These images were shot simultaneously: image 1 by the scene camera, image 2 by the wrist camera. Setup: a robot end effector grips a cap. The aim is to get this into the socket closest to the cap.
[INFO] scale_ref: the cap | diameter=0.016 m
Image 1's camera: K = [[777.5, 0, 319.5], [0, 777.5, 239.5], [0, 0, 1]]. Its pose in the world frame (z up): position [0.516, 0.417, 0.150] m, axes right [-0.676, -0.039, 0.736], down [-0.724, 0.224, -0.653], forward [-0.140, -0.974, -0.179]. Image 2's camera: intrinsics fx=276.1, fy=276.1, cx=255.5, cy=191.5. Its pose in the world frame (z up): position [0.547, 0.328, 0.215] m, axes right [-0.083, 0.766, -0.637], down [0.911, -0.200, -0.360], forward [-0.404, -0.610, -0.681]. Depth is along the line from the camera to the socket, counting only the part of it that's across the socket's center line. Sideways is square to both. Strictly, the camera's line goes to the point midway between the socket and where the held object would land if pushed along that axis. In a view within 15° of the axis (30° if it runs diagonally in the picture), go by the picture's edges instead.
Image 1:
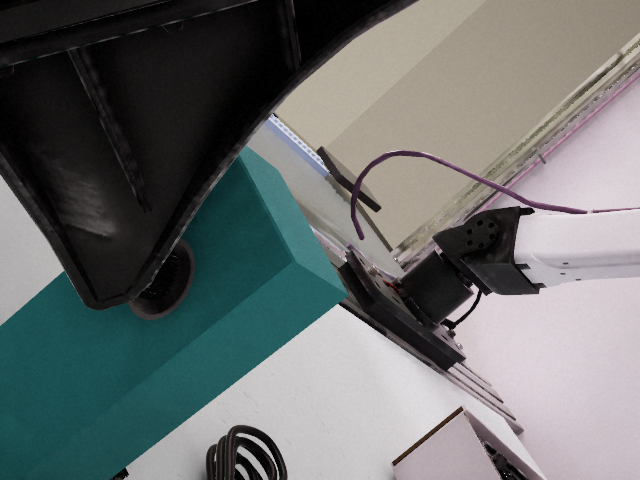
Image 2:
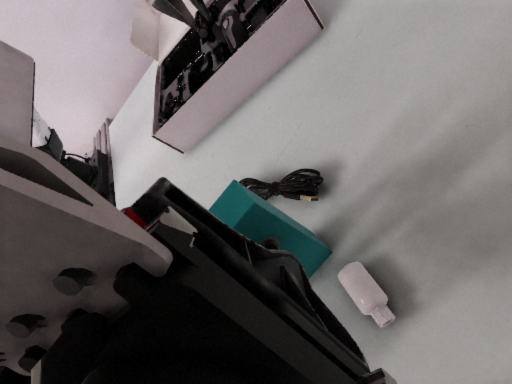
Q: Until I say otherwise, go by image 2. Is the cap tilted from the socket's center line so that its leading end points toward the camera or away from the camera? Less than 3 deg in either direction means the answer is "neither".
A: Toward
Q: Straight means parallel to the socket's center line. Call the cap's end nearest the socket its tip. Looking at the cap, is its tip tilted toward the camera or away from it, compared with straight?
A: toward
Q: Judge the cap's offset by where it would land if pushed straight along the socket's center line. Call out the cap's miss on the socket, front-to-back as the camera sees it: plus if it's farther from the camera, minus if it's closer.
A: -1.9 mm
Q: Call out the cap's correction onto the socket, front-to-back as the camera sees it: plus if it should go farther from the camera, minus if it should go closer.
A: +1.9 mm
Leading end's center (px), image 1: (160, 272)
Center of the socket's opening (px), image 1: (159, 276)
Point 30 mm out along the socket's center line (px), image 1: (77, 238)
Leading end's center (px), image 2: (265, 252)
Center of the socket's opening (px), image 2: (264, 252)
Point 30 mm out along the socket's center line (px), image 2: (290, 286)
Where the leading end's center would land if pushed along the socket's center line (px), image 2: (263, 250)
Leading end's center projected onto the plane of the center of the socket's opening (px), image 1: (164, 274)
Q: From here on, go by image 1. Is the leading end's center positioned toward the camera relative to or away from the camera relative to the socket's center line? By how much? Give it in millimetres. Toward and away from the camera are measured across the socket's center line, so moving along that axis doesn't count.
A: Toward, 1.6 mm
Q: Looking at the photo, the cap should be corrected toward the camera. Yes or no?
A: No
